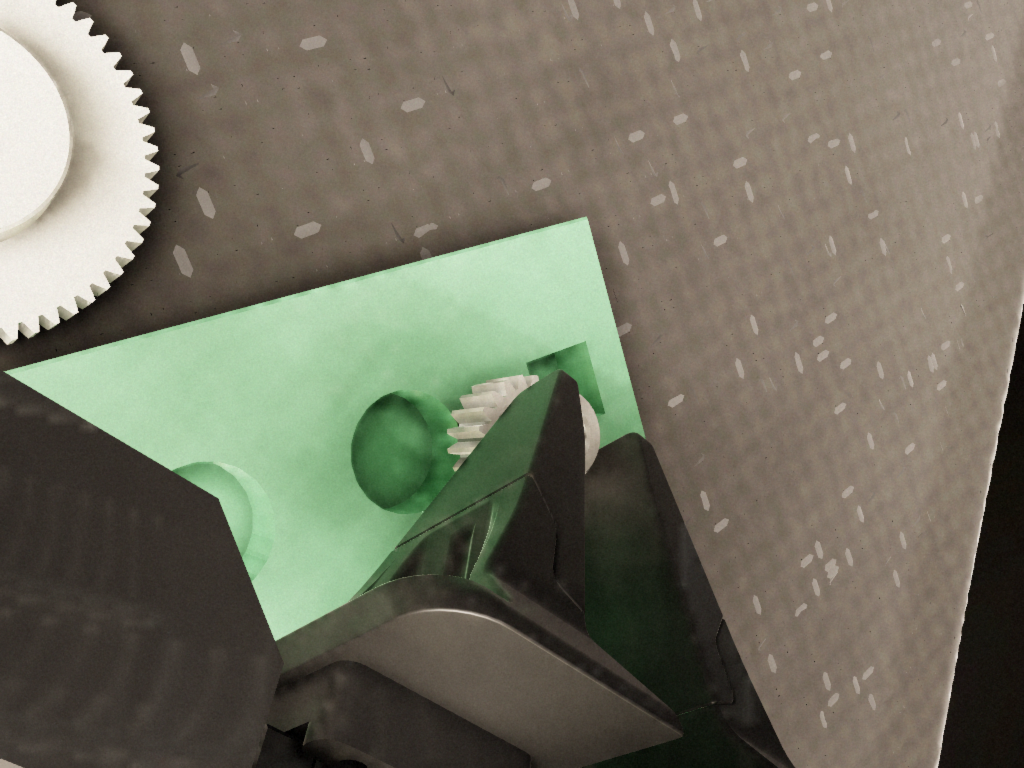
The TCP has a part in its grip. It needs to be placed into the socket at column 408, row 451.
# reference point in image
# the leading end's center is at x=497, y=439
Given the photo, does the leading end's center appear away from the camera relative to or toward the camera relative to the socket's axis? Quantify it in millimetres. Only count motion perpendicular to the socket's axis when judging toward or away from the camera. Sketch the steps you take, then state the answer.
Leading end at x=497, y=439, socket at x=408, y=451
Gap along the axis ≈ 9.2 mm
Pushed straight in, it lands at x=472, y=439
Its miss has a component of 63.5 px away from the camera
Scale that way ≈ 4.53 px/mm
Offset = 63.5 / 4.53 = 14.0 mm
Answer: 14.0 mm away

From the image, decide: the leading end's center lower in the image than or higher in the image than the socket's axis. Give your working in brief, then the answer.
Leading end at x=497, y=439, socket at x=408, y=451
Gap along the axis ≈ 9.2 mm
Pushed straight in, it lands at x=472, y=439
Its miss has a component of 14.6 px up in the image
Scale that way ≈ 5.18 px/mm
Offset = 14.6 / 5.18 = 2.8 mm
Answer: Higher

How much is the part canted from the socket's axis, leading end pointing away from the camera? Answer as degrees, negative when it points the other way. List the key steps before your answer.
If it were straight, the part would be seen about 33° from end-on
It's seen about 36° from end-on
Its tail end leans 36 - 33 = 3° away from the camera, so its leading end points toward the camera
Answer: -3

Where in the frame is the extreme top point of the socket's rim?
x=411, y=389

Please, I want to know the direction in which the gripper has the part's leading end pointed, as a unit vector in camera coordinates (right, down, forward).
[-0.59, 0.09, 0.80]
